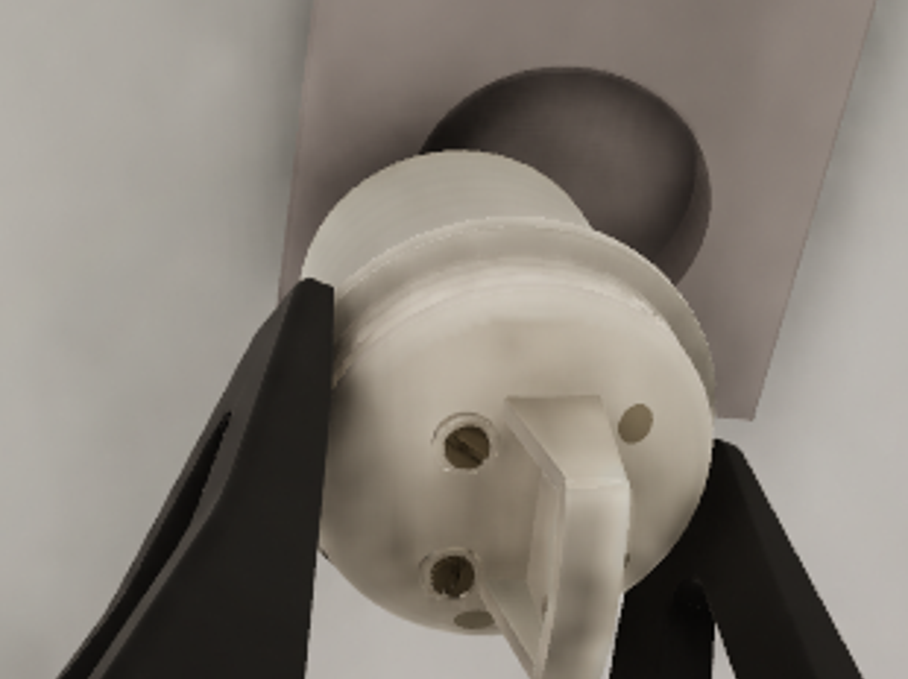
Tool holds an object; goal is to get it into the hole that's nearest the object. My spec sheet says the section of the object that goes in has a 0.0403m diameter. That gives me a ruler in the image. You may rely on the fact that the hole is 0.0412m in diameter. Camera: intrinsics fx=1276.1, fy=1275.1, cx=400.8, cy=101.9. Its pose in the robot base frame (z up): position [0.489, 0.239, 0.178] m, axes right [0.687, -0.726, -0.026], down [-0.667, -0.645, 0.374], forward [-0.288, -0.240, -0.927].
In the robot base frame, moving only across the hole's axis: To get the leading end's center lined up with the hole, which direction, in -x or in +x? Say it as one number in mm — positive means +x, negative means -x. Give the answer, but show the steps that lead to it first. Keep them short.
Move right ≈ 15.6 mm, along [0.77, -0.64, 0.00]
Move away from the camera ≈ -6.2 mm, along [-0.64, -0.77, 0.00]
x: 15.6 × 0.77 + -6.2 × -0.64 = 16.0 mm
Answer: 16.0
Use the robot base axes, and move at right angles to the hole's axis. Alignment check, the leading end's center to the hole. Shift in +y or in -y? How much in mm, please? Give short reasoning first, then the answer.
Move right ≈ 15.6 mm, along [0.77, -0.64, 0.00]
Move away from the camera ≈ -6.2 mm, along [-0.64, -0.77, 0.00]
y: 15.6 × -0.64 + -6.2 × -0.77 = -5.2 mm
Answer: 5.2 mm -y
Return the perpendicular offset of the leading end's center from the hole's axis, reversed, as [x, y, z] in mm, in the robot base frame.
[15.9, -5.2, 0.0]
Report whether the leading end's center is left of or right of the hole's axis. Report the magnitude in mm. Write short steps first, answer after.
Leading end at (449, 288), hole at (558, 208)
Gap along the axis ≈ 8.0 mm
Pushed straight in, it lands at (449, 258)
Its miss has a component of 113.7 px left
Scale that way ≈ 7.3 px/mm
Offset = 113.7 / 7.3 = 15.6 mm
Answer: 15.6 mm left
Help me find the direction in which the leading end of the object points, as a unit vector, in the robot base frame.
[-0.13, 0.09, -0.99]
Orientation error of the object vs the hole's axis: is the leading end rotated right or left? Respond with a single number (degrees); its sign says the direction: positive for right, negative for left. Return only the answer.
-9
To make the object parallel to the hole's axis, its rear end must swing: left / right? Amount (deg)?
9 deg left
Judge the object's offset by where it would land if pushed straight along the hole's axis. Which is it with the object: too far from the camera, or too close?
Too far from the camera, 6.2 mm.
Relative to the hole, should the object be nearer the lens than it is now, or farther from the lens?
Nearer
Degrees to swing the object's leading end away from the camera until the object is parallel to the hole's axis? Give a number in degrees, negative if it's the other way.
-1
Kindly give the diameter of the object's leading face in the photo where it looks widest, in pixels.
301
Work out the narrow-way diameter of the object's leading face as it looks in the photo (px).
264
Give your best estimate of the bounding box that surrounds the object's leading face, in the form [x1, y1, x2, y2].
[299, 149, 596, 417]
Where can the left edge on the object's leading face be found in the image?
(300, 313)
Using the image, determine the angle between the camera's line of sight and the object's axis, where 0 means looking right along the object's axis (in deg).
30
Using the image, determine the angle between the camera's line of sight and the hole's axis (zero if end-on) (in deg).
27
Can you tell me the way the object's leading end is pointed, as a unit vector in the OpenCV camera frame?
[-0.13, -0.34, 0.93]
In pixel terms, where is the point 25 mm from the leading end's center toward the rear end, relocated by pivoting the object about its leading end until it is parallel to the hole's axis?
(451, 399)
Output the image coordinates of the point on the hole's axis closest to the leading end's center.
(563, 236)
